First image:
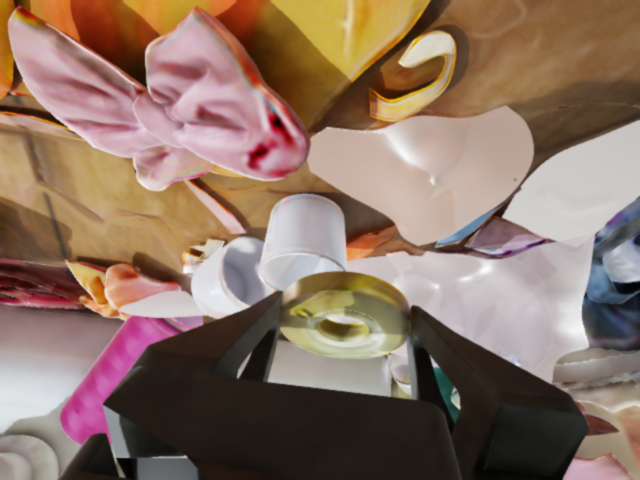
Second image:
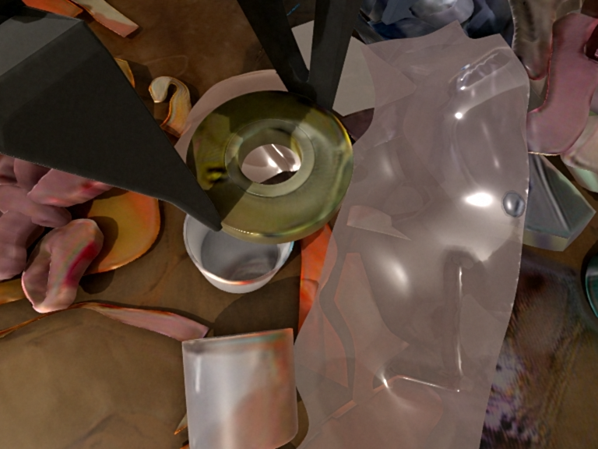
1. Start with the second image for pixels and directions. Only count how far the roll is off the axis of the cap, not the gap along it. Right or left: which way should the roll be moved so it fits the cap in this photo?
left
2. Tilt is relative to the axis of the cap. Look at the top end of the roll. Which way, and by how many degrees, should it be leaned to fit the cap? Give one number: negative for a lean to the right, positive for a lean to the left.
-9°
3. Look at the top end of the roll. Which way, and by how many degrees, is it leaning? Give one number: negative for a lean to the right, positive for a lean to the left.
+9°
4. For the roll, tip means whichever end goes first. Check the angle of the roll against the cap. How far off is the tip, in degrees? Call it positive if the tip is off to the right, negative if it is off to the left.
+9°
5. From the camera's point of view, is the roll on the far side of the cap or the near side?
The far side
